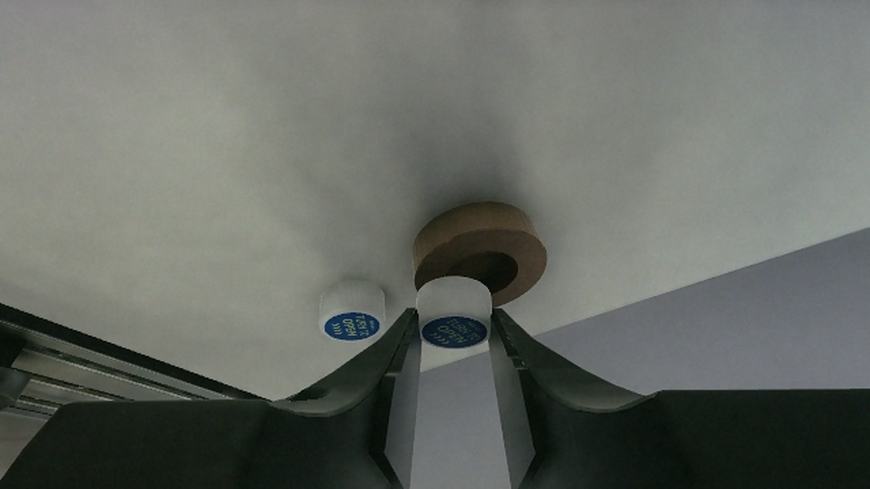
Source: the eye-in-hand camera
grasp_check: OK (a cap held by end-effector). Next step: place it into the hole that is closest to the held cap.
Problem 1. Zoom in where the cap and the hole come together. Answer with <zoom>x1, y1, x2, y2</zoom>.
<zoom>360, 200, 580, 420</zoom>
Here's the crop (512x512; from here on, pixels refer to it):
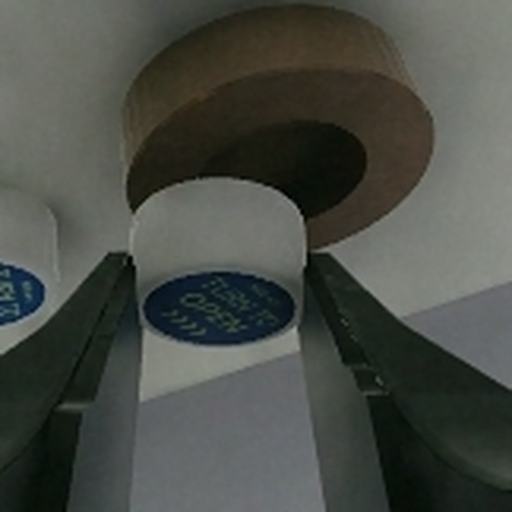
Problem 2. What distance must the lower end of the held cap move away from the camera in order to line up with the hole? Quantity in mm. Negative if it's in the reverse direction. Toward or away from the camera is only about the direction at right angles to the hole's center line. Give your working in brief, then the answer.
Leading end at (217, 228), hole at (281, 178)
Gap along the axis ≈ 6.7 mm
Pushed straight in, it lands at (211, 198)
Its miss has a component of 3.2 px away from the camera
Scale that way ≈ 3.22 px/mm
Offset = 3.2 / 3.22 = 1.0 mm
Answer: -1.0
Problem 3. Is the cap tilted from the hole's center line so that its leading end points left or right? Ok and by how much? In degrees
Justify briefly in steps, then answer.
Leading end at (217, 228)
10 mm back along its center line: (218, 279)
If it were straight, that would be at (227, 278)
The difference has a component of 8.7 px left
At about 5.94 px/mm, that's 8.7 / 5.94 = 1.5 mm
Its rear end leans asin(1.5 / 10) = 9° that way, so its leading end points right
Answer: 9 degrees right
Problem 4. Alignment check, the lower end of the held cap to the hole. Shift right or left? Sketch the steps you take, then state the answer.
Leading end at (217, 228), hole at (281, 178)
Gap along the axis ≈ 6.7 mm
Pushed straight in, it lands at (211, 198)
Its miss has a component of 73.4 px left
Scale that way ≈ 5.55 px/mm
Offset = 73.4 / 5.55 = 13.2 mm
Answer: Right
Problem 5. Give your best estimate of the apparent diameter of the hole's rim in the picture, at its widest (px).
174
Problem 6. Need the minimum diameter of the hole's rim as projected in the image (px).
101
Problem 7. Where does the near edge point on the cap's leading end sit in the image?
(202, 178)
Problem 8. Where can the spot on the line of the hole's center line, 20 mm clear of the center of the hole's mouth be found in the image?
(308, 275)
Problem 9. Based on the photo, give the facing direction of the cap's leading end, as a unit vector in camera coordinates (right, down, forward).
[0.02, -0.74, 0.67]
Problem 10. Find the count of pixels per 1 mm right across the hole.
5.6
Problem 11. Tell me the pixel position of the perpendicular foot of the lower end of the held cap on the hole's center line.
(290, 208)
